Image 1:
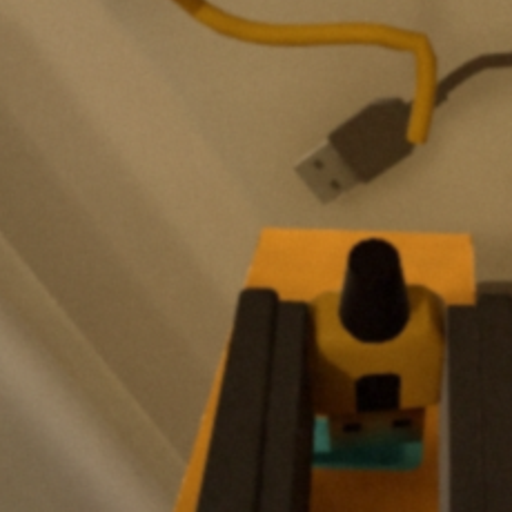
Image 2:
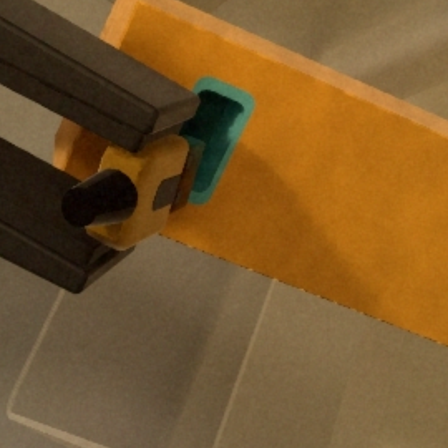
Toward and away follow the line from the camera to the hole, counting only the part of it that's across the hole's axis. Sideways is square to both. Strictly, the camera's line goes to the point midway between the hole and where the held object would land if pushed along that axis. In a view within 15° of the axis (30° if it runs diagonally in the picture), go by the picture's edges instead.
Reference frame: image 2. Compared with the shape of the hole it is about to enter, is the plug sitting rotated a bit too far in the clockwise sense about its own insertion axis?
No

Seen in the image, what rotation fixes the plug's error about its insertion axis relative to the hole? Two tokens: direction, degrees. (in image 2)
clockwise 8

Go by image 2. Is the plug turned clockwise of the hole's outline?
No.

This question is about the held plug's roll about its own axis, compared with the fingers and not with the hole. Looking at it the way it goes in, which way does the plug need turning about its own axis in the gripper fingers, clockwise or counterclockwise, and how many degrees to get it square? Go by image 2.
7° clockwise

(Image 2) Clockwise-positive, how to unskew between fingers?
+7°

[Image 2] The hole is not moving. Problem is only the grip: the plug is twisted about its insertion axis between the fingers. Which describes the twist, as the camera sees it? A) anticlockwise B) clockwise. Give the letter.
A

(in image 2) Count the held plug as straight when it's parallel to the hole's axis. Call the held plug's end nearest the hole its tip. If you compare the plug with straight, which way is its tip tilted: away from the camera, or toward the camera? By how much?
Away from the camera, 23 degrees

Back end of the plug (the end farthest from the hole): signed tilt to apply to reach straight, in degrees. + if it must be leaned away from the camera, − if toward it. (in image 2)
23°

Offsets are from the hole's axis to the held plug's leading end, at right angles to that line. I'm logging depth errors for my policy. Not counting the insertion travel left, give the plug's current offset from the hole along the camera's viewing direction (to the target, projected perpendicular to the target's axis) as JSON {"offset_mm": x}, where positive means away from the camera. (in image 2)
{"offset_mm": 2.3}

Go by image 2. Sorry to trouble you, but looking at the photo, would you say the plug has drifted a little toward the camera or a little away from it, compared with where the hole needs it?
away

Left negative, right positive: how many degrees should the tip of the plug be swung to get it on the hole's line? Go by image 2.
-21°

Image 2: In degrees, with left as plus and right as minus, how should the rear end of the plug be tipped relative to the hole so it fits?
-21°

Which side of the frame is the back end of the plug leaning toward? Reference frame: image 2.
Left

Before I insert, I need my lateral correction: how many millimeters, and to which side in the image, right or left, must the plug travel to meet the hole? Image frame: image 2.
4.9 mm, right

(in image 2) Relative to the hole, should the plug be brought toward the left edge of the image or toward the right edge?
It should be brought toward the right edge.
